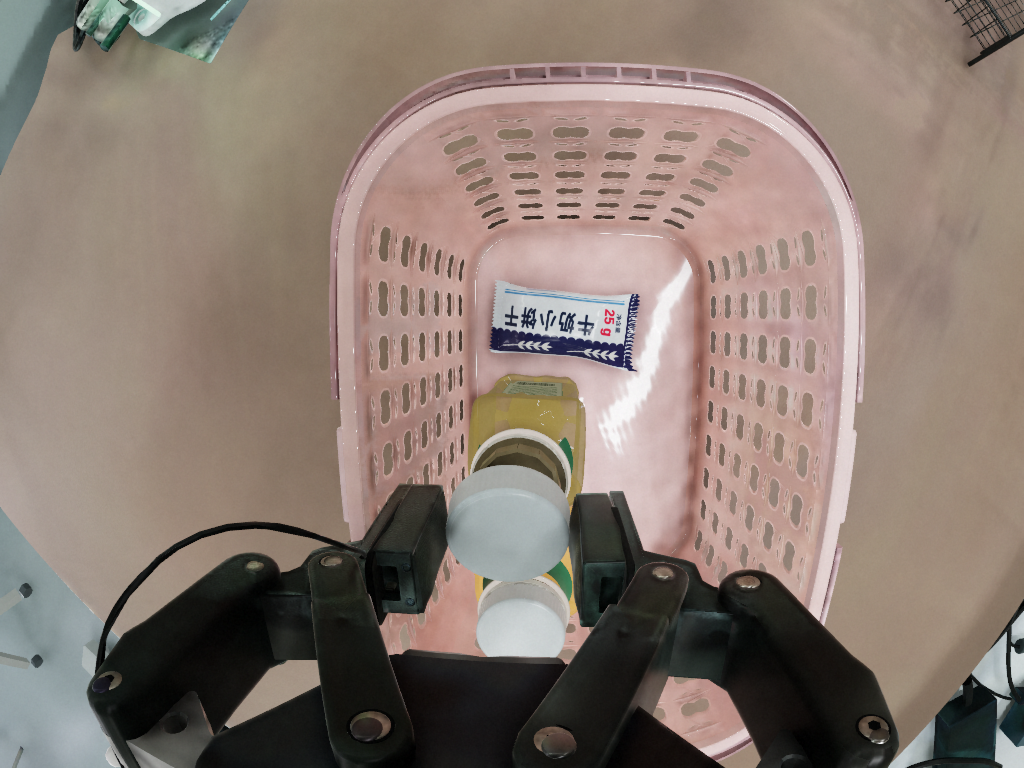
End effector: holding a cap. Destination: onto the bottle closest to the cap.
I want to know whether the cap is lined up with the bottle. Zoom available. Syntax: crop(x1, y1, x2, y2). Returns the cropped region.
crop(400, 360, 660, 620)
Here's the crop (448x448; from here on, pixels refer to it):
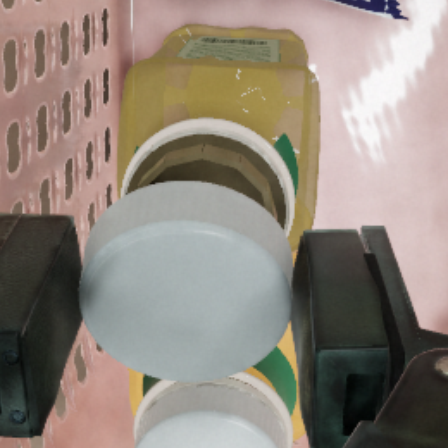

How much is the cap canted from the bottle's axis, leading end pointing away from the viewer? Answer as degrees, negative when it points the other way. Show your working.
If it were straight, the cap would be seen about 22° from end-on
It's seen about 39° from end-on
Its rear end leans 39 - 22 = 17° away from the viewer, so its leading end points toward the viewer
So: -17

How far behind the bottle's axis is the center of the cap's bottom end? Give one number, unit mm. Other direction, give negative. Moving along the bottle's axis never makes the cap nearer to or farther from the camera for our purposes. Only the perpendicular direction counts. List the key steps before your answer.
Leading end at (188, 266), bottle at (201, 225)
Gap along the axis ≈ 34.4 mm
Pushed straight on, it lands at (203, 210)
Its miss has a component of 14.2 px toward the viewer
Scale that way ≈ 4.23 px/mm
Offset = 14.2 / 4.23 = 3.4 mm
So: -3.4

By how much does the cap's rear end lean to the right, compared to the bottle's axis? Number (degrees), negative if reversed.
7

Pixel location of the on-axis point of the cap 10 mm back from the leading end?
(185, 300)

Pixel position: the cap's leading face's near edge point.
(214, 183)

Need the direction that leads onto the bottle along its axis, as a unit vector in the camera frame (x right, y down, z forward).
[0.09, -0.12, 0.99]

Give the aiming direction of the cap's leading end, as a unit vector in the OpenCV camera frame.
[0.05, -0.42, 0.91]

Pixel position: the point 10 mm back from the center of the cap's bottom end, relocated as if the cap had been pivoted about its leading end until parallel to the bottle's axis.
(182, 286)

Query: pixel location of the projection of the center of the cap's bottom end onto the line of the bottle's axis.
(186, 282)

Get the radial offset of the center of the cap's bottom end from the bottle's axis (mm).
3.4
